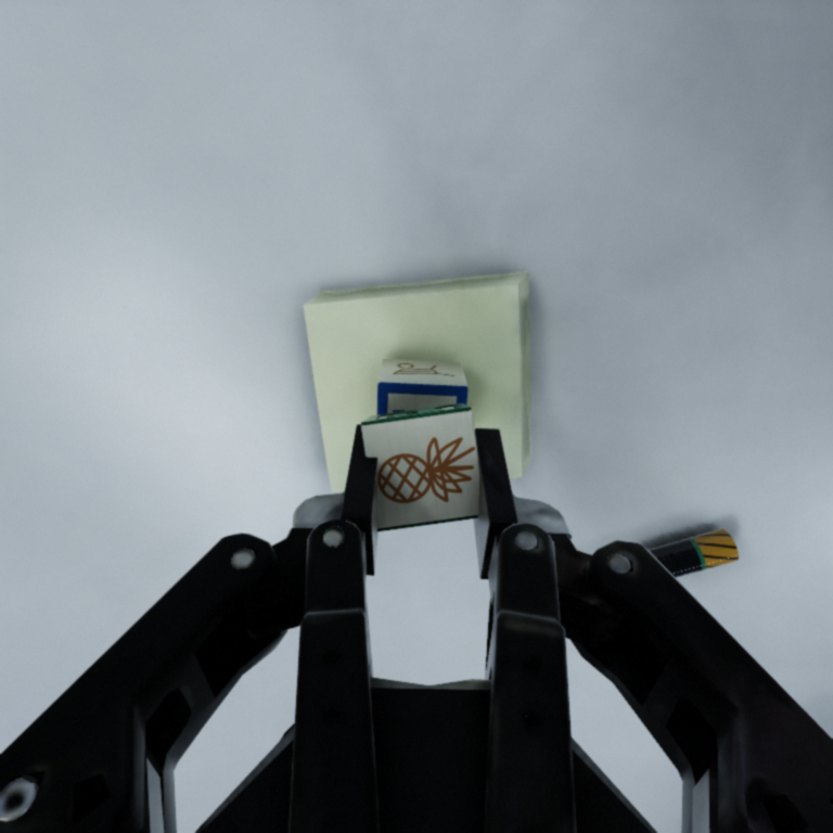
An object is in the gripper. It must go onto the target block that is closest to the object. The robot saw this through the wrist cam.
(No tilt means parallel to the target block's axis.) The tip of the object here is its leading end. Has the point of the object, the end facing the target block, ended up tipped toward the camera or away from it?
Away from it
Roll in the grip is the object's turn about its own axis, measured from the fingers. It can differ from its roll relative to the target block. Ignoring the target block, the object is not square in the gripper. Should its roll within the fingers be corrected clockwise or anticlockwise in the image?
Clockwise
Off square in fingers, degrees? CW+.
-9.1°
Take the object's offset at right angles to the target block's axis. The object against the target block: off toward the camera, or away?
away
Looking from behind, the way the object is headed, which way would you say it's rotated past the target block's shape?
Counterclockwise.
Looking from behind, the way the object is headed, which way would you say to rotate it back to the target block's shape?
Clockwise.
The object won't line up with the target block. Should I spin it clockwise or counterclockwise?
Spin it 10.5° clockwise.
